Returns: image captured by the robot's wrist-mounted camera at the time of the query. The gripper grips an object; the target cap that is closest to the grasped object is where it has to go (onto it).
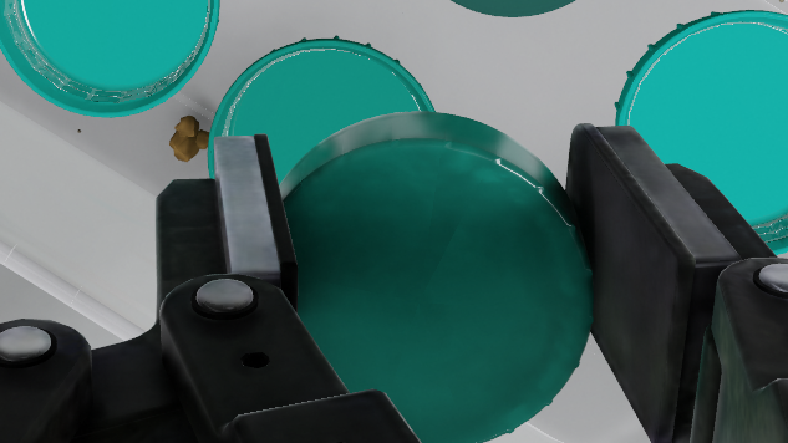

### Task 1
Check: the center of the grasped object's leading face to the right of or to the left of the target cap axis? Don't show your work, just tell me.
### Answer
right
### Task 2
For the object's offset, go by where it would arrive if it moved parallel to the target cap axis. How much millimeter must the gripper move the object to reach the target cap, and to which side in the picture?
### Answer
16.3 mm to the left
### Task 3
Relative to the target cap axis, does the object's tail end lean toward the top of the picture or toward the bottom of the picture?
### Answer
down
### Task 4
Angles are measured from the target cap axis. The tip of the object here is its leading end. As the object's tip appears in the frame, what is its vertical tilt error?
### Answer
Tip tilted up
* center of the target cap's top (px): (322, 156)
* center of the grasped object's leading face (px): (418, 268)
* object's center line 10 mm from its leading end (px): (418, 300)
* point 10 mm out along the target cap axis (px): (318, 170)
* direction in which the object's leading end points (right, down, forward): [0.16, -0.27, 0.95]
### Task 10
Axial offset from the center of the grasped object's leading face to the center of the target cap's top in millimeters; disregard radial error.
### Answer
Hard to tell from nearly end-on: probably 57 to 82 mm. A side view would help.
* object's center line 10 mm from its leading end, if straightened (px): (418, 294)
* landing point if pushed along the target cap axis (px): (419, 161)
